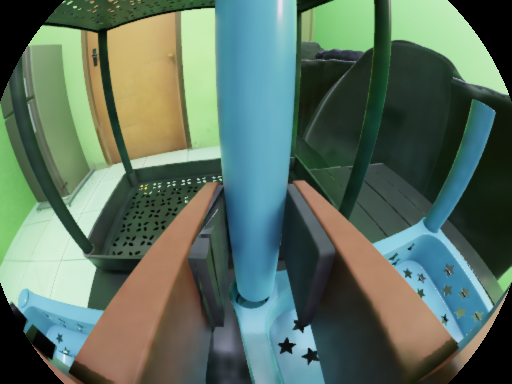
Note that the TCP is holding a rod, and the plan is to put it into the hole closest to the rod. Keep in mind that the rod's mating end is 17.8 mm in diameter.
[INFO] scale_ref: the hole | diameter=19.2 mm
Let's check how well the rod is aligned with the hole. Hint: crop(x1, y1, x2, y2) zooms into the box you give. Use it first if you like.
crop(170, 170, 320, 320)
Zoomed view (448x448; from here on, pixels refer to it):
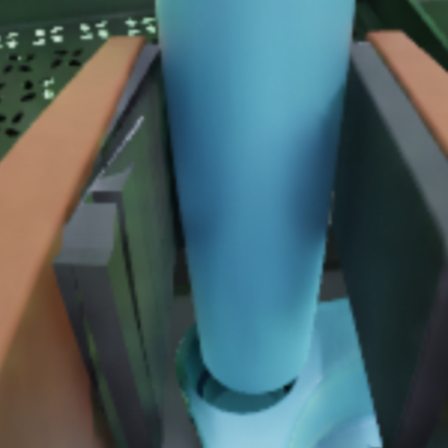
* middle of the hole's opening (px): (242, 361)
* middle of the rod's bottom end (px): (255, 351)
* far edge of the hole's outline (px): (242, 313)
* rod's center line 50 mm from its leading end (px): (255, 100)
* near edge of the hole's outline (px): (242, 413)
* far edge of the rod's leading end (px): (254, 310)
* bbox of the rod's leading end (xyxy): [202, 310, 307, 396]
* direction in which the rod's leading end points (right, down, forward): [0.00, 0.88, 0.48]
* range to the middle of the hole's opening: 10.0 cm
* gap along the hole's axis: 4 mm
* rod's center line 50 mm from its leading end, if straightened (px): (257, 142)
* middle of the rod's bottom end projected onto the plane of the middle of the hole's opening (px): (255, 359)
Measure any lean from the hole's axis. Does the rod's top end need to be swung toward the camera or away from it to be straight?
The top end needs to be swung toward the camera.
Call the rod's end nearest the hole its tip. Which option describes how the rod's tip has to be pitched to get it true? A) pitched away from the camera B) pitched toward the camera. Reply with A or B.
A
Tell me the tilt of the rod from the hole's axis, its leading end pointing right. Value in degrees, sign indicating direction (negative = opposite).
0
